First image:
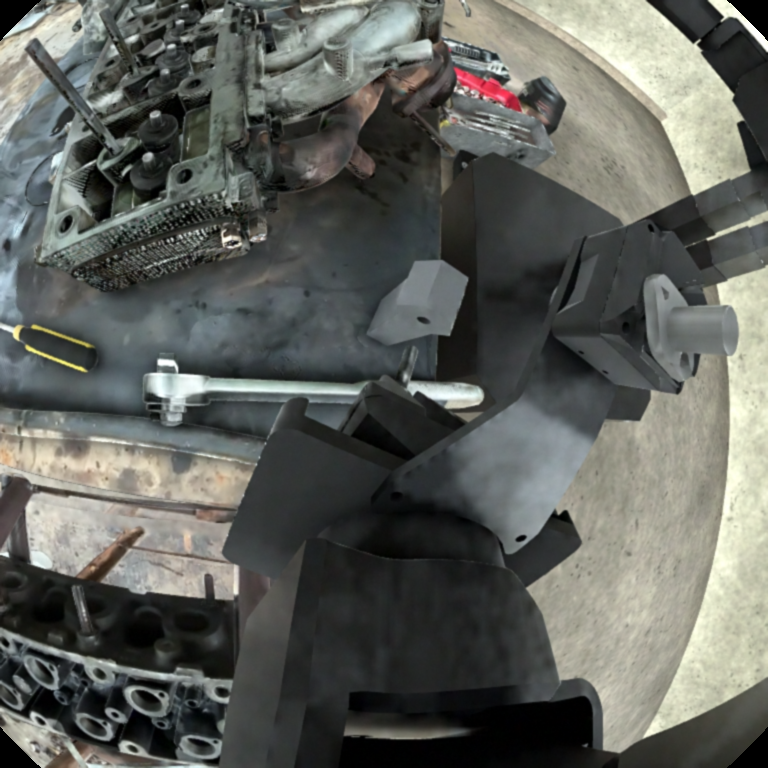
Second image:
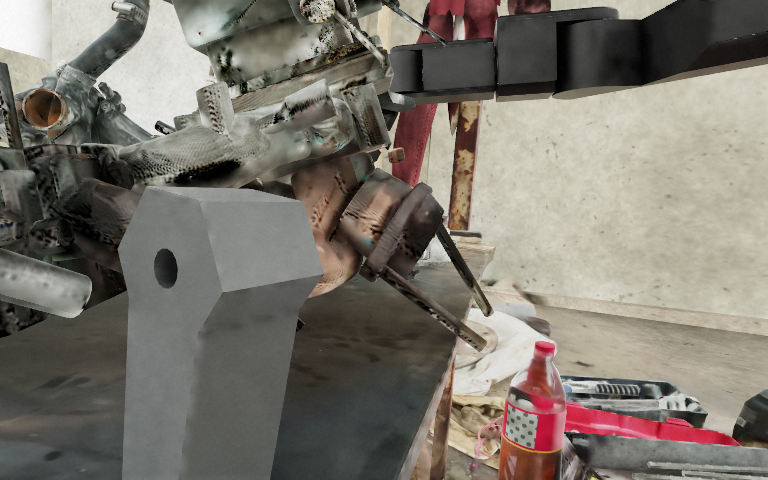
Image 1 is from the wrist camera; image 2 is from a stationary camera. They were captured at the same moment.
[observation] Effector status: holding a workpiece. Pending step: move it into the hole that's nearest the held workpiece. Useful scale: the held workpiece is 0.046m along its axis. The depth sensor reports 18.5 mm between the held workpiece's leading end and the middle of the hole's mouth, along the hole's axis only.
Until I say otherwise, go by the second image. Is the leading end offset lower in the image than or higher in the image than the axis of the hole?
lower
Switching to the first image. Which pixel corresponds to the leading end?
[411, 350]
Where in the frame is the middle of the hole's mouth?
[423, 320]
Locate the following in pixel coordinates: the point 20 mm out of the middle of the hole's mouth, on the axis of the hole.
[411, 350]
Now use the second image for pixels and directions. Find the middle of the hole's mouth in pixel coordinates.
[165, 268]
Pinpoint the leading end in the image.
[80, 297]
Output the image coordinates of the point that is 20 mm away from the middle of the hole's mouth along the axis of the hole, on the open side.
[70, 280]
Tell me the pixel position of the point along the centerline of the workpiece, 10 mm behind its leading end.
[25, 281]
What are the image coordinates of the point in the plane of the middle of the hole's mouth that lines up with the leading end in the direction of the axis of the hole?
[167, 284]
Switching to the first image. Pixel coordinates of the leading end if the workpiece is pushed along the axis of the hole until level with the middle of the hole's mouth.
[422, 322]
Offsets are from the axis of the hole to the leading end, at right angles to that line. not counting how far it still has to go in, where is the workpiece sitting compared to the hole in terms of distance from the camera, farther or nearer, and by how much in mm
farther, 3.5 mm
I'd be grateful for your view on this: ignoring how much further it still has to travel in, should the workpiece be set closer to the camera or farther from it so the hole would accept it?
closer
